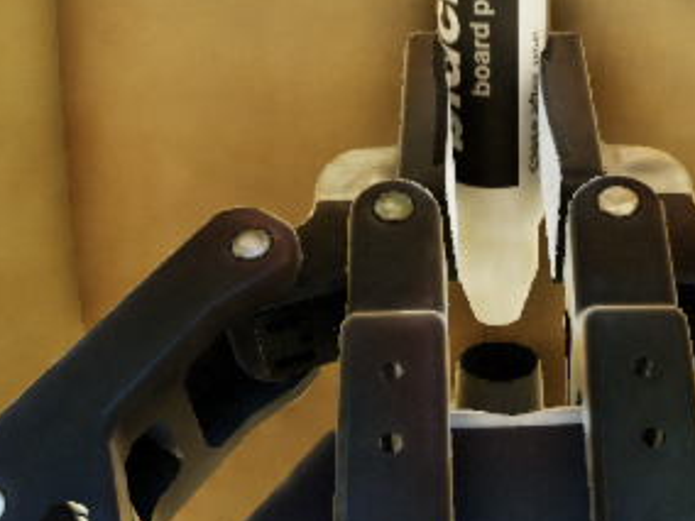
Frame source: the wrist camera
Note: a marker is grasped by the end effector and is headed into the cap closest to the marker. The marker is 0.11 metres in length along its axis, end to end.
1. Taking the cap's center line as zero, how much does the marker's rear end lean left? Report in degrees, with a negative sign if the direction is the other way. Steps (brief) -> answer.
Leading end at (497, 313)
50 mm back along its center line: (493, 44)
If it were straight, that would be at (499, 40)
The difference has a component of 5.5 px left
At about 6.18 px/mm, that's 5.5 / 6.18 = 0.9 mm
Its rear end leans asin(0.9 / 50) = 1° that way, so its leading end points right
Answer: 1
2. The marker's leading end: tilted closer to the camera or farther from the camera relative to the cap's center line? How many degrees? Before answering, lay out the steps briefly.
If it were straight, the marker would be seen about 62° from end-on
It's seen about 59° from end-on
Its rear end leans 62 - 59 = 3° closer to the camera, so its leading end points farther from the camera
Answer: 3 deg farther
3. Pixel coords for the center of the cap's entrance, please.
(498, 362)
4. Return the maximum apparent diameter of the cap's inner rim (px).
80
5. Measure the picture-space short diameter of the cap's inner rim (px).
40
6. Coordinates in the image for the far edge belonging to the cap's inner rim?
(498, 342)
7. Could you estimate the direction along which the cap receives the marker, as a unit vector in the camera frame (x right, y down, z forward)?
[-0.01, 0.97, 0.26]
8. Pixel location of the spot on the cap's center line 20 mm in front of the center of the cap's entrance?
(499, 265)
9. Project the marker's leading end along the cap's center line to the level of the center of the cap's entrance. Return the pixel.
(497, 367)
